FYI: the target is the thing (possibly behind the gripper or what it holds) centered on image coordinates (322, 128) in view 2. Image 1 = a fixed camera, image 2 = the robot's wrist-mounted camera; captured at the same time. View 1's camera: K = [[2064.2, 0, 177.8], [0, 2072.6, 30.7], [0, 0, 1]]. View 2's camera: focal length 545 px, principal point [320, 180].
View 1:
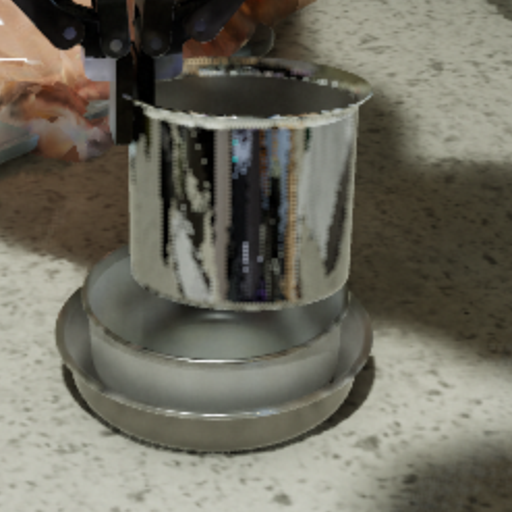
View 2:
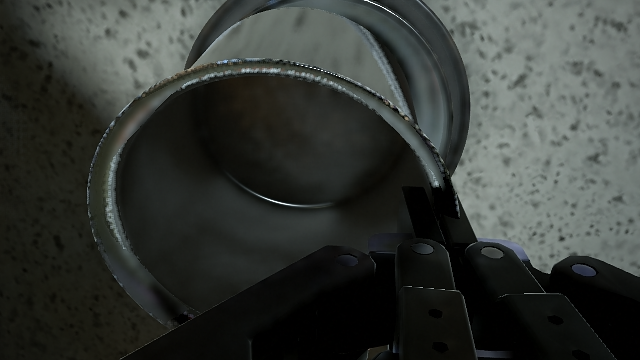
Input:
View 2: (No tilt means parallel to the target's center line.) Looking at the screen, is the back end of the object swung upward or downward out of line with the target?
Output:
downward
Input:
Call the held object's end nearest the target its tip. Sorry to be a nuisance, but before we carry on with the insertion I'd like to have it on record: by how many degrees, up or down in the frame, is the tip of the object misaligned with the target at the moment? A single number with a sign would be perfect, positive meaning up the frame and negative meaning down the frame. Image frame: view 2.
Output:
+10°
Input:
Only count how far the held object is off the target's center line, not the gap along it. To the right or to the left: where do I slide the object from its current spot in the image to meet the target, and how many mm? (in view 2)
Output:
To the right, 8.4 mm
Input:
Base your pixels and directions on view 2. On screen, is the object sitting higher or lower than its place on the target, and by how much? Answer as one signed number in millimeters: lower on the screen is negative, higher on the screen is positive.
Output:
+7.5 mm
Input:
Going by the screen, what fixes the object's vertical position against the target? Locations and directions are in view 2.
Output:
Bring it lower
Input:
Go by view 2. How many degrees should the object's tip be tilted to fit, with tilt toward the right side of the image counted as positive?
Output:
-3°
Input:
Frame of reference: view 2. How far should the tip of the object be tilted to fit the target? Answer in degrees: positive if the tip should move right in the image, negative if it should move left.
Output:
-3°
